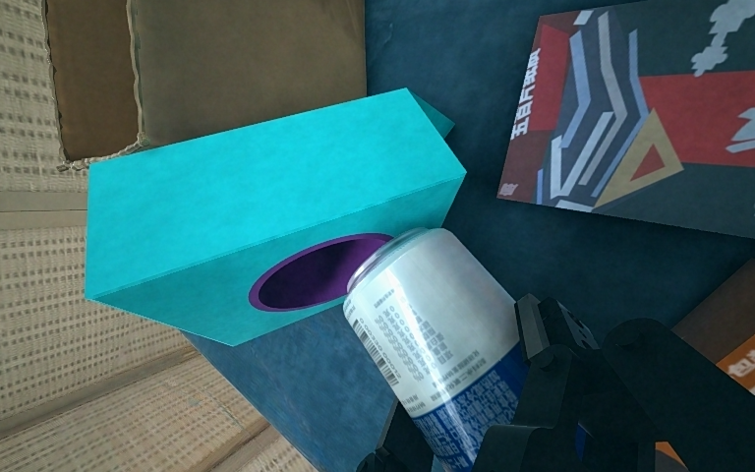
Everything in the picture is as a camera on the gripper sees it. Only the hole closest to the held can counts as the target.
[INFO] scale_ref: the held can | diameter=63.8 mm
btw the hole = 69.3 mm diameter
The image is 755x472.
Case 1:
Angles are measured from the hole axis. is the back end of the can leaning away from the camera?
yes
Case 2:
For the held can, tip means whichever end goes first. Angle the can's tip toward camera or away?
away
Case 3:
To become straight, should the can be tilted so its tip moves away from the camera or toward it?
It should be tilted so its tip moves away from the camera.
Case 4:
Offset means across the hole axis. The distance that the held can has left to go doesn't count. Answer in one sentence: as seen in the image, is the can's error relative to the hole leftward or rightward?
Its error is rightward.
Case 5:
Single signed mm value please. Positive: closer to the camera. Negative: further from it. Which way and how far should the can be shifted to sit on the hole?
-5.1
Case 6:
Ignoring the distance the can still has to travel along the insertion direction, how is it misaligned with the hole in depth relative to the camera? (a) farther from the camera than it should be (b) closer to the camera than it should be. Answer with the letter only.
b
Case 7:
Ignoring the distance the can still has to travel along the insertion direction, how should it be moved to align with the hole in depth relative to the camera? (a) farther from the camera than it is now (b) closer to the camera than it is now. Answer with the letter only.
a
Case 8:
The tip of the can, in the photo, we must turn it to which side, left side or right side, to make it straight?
right
